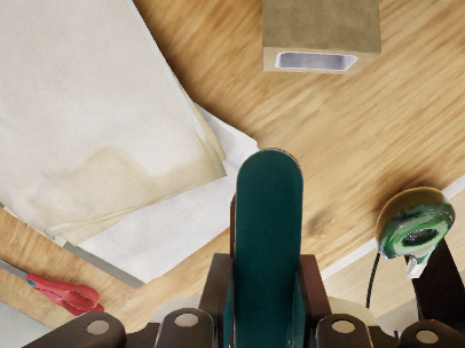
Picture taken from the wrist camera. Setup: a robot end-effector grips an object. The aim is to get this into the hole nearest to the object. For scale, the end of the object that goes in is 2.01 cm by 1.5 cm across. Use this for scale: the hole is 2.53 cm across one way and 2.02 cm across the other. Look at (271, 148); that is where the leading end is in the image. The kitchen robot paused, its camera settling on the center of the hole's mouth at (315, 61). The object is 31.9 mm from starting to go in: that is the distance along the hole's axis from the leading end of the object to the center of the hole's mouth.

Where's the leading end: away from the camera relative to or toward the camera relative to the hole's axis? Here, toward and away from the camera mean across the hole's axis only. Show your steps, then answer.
Leading end at (271, 148), hole at (315, 61)
Gap along the axis ≈ 31.9 mm
Pushed straight in, it lands at (272, 47)
Its miss has a component of 13.6 px toward the camera
Scale that way ≈ 0.83 px/mm
Offset = 13.6 / 0.83 = 16.4 mm
So: Toward
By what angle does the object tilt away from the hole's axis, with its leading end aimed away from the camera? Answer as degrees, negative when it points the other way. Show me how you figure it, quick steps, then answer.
If it were straight, the object would be seen about 89° from end-on
It's seen about 93° from end-on
Its tail end leans 93 - 89 = 4° away from the camera, so its leading end points toward the camera
So: -4
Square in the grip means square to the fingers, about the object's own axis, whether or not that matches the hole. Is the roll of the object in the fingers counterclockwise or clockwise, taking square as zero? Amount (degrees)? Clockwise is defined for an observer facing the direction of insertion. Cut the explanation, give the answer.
5° counterclockwise
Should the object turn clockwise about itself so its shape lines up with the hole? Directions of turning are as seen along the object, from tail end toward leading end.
Yes
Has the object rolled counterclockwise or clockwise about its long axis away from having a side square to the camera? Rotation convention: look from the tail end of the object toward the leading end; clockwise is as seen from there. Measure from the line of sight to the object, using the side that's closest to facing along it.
Counterclockwise
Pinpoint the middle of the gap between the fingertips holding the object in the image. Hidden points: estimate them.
(263, 279)
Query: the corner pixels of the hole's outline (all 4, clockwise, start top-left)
(280, 52), (356, 56), (343, 70), (278, 67)
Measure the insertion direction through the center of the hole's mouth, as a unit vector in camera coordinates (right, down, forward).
[0.02, -0.99, -0.12]
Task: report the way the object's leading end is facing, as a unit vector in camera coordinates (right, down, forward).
[0.01, -0.98, -0.19]
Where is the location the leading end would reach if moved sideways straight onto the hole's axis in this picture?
(314, 150)
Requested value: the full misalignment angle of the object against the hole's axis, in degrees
4
